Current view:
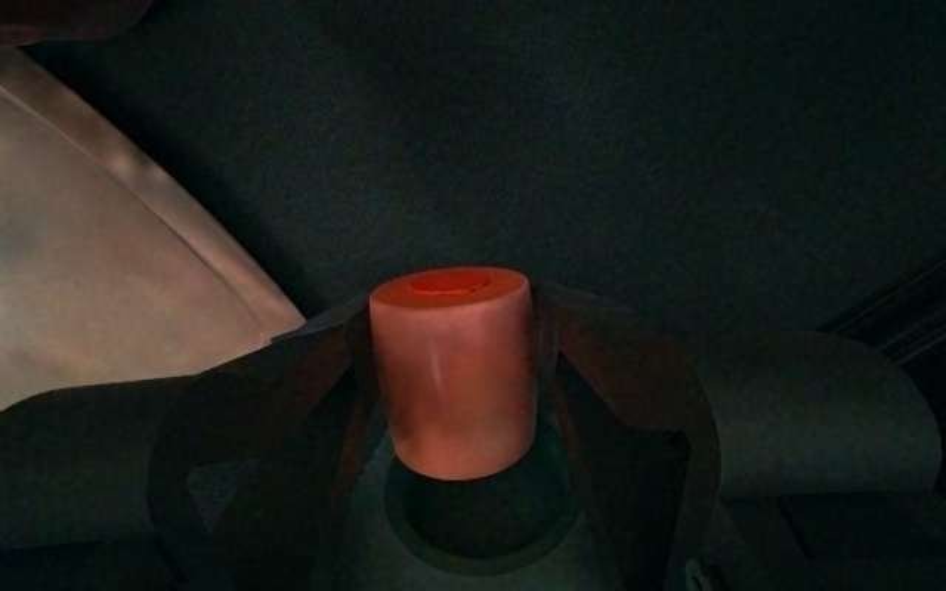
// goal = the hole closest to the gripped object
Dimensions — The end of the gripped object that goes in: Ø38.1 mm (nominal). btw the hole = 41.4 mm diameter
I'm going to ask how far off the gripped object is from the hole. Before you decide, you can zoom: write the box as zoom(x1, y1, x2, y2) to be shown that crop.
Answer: zoom(250, 91, 750, 591)
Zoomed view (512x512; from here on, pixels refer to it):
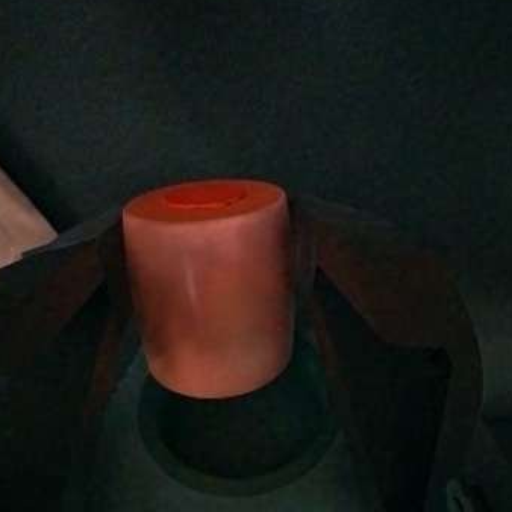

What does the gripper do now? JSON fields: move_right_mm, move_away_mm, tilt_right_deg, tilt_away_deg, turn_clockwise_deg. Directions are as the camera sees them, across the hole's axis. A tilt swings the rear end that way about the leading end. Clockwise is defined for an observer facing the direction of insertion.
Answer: {"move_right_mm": 3.2, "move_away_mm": -8.6, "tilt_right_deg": -1, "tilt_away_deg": -10, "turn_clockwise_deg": 0}

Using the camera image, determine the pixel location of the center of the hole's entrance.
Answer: [238, 392]

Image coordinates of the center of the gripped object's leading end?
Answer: [220, 349]

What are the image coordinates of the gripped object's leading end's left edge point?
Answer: [147, 358]

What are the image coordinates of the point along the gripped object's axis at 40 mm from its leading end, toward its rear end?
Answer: [204, 196]

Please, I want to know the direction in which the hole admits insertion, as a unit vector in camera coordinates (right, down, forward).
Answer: [0.09, 0.89, 0.45]

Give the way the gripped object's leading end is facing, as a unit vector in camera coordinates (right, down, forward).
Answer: [0.08, 0.96, 0.28]

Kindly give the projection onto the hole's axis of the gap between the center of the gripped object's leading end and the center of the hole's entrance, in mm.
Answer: 5.9 mm

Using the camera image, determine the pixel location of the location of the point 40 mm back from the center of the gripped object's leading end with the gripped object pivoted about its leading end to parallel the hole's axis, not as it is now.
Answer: [201, 208]

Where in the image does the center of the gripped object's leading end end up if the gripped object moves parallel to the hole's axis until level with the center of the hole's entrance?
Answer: [222, 366]

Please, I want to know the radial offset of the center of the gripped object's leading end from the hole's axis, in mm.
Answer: 9.2 mm
